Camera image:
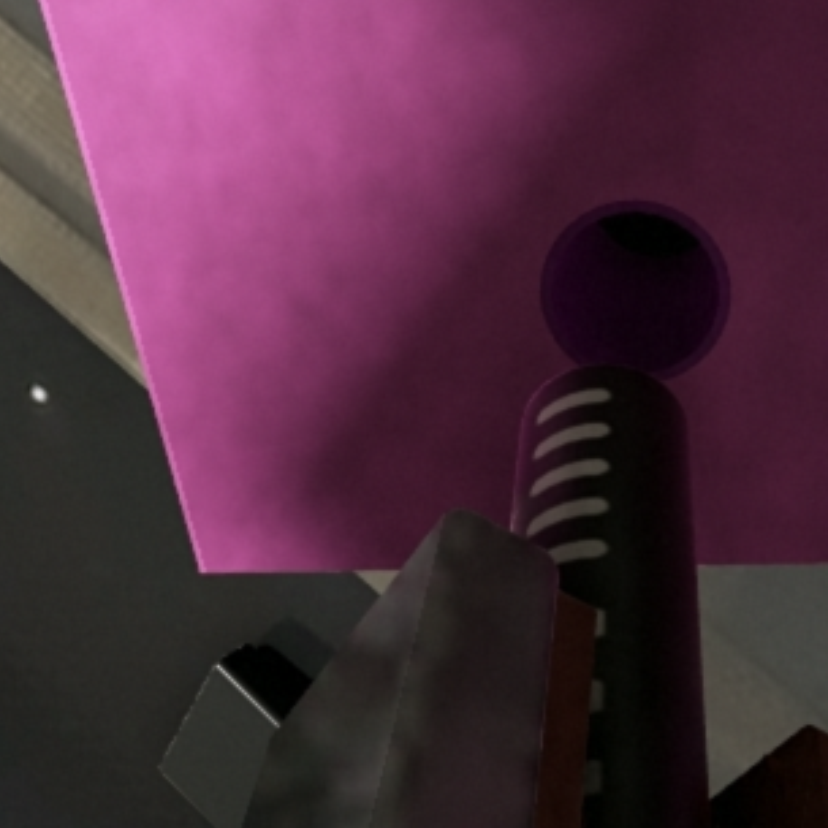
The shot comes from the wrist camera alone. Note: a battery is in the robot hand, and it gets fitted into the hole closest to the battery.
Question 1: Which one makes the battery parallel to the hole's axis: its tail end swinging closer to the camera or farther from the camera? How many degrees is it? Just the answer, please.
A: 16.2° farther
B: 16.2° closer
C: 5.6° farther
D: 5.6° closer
D

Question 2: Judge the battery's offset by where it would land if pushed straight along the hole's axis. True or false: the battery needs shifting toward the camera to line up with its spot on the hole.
False

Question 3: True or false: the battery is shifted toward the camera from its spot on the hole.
True

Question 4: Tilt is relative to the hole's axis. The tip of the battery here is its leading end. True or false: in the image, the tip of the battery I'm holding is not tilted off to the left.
False

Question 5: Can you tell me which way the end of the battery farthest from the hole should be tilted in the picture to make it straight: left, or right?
Left
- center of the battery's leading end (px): (604, 431)
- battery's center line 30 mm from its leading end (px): (595, 798)
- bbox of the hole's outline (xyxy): [551, 211, 719, 373]
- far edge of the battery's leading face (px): (588, 499)
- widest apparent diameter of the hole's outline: 168 px
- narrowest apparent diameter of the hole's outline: 160 px
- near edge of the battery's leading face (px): (621, 358)
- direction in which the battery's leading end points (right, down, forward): [0.04, -0.67, 0.74]

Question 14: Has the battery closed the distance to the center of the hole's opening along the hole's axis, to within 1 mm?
no
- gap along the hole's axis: 27.5 mm
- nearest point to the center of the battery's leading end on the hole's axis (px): (597, 461)
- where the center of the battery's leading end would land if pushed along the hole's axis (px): (640, 269)
